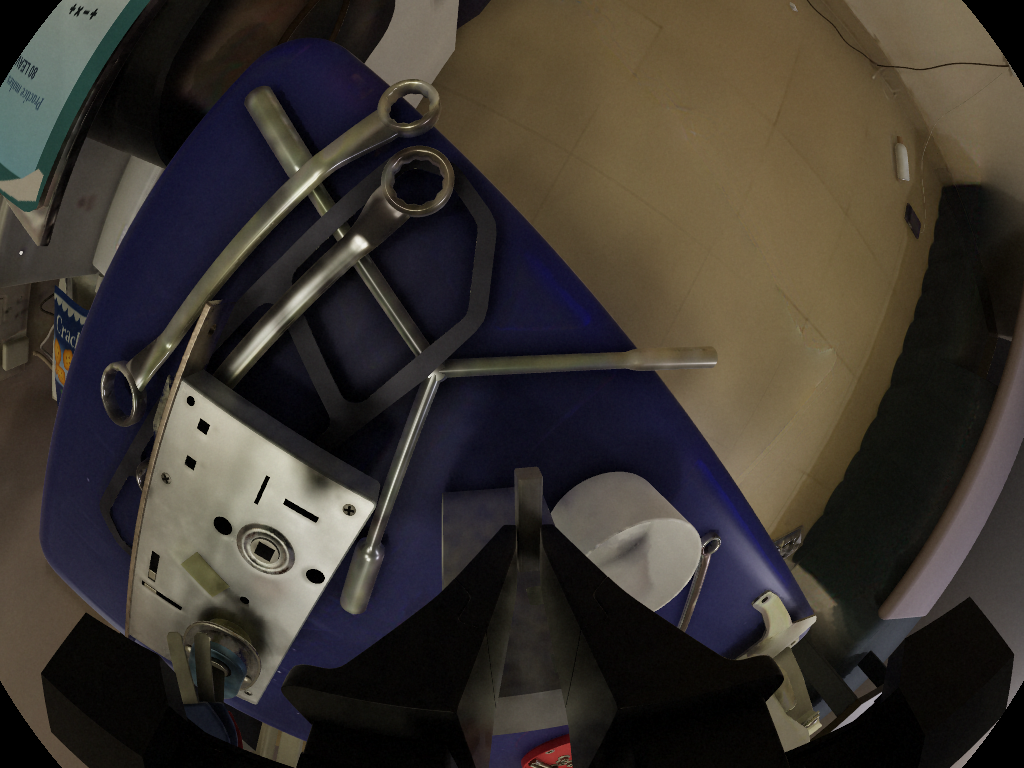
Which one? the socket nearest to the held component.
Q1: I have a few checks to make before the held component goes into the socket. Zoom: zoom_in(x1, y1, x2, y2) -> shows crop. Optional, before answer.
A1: zoom_in(410, 490, 590, 670)
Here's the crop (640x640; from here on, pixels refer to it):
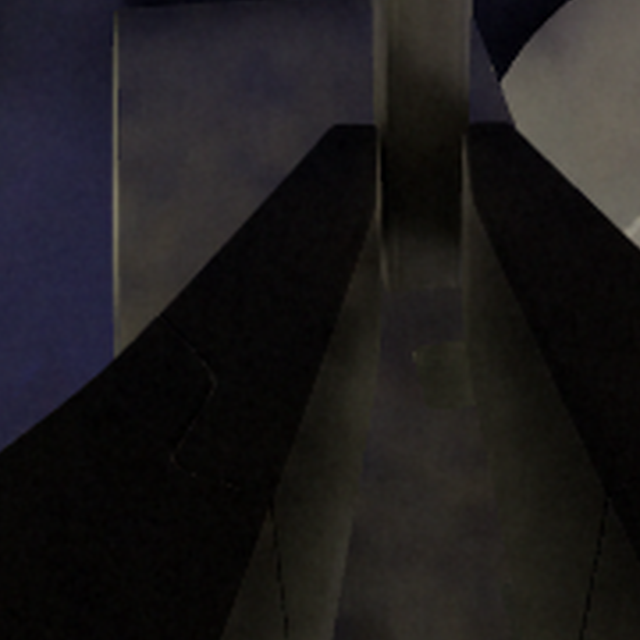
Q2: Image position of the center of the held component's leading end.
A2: (420, 267)
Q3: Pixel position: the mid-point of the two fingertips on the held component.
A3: (430, 153)
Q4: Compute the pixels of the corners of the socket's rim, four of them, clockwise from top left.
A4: (411, 346), (500, 334), (520, 398), (427, 411)
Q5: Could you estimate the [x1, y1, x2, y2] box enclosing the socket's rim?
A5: [411, 334, 520, 411]
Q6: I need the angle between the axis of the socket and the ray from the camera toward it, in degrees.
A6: 43°
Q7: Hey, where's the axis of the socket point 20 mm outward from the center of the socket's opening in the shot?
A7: (470, 217)
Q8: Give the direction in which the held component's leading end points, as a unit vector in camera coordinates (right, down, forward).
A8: [0.02, 0.97, 0.23]
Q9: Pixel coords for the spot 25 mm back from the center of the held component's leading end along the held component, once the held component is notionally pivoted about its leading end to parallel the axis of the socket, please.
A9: (421, 37)
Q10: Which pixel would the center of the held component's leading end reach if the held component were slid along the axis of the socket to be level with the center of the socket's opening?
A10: (419, 371)
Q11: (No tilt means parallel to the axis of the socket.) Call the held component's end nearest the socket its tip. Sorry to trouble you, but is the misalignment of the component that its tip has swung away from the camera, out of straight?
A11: No
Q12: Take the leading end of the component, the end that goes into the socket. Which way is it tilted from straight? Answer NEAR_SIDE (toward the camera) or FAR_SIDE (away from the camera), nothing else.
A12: NEAR_SIDE
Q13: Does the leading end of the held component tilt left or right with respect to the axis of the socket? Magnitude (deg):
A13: 0°
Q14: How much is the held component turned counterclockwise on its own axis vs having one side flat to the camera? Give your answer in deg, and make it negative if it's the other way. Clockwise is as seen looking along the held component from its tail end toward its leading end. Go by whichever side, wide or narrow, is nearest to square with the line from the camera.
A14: 10
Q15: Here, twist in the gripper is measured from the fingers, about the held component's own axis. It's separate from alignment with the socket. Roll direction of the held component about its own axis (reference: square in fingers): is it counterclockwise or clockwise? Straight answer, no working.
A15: Counterclockwise
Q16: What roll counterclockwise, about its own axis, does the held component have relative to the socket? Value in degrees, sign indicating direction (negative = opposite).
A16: 0
